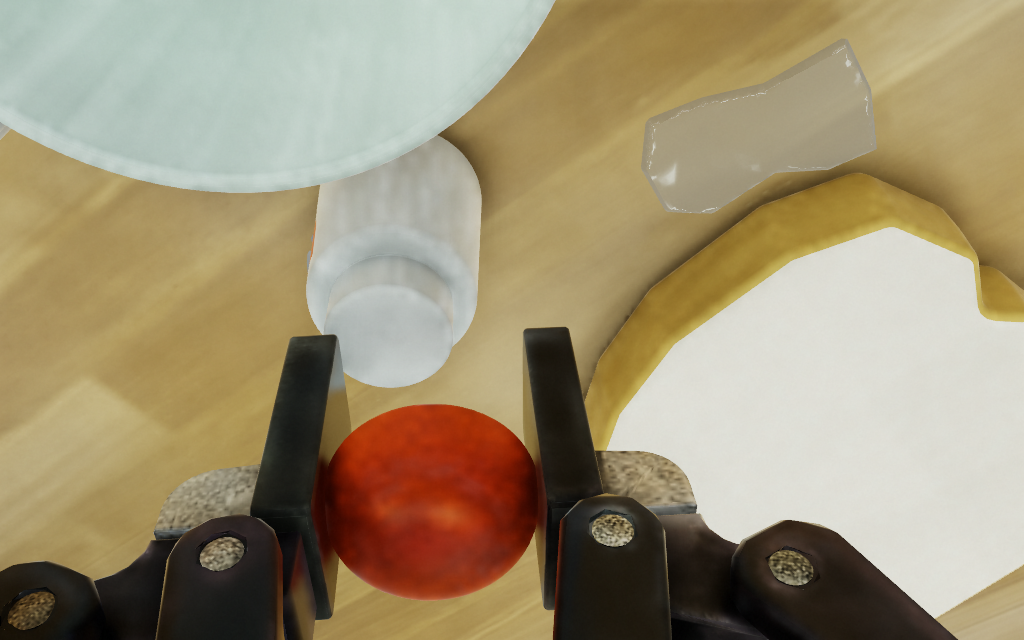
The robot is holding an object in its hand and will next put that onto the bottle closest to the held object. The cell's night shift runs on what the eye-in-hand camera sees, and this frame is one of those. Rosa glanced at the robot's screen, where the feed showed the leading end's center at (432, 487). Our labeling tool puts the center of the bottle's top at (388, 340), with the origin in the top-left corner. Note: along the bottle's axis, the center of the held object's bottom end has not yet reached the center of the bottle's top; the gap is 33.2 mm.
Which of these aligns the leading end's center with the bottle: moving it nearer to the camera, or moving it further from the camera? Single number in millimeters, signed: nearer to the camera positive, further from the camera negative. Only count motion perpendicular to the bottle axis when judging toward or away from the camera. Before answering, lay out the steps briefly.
Leading end at (432, 487), bottle at (388, 340)
Gap along the axis ≈ 33.2 mm
Pushed straight on, it lands at (435, 343)
Its miss has a component of 0.6 px further from the camera
Scale that way ≈ 4.65 px/mm
Offset = 0.6 / 4.65 = 0.1 mm
So: 0.1
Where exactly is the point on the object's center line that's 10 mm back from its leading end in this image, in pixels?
(431, 538)
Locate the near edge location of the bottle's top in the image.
(390, 286)
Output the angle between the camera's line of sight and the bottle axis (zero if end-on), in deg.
38
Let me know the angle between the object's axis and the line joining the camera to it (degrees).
41
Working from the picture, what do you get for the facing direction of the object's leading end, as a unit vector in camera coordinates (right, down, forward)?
[-0.07, -0.50, 0.86]
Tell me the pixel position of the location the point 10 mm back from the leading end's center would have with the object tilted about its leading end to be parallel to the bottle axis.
(431, 544)
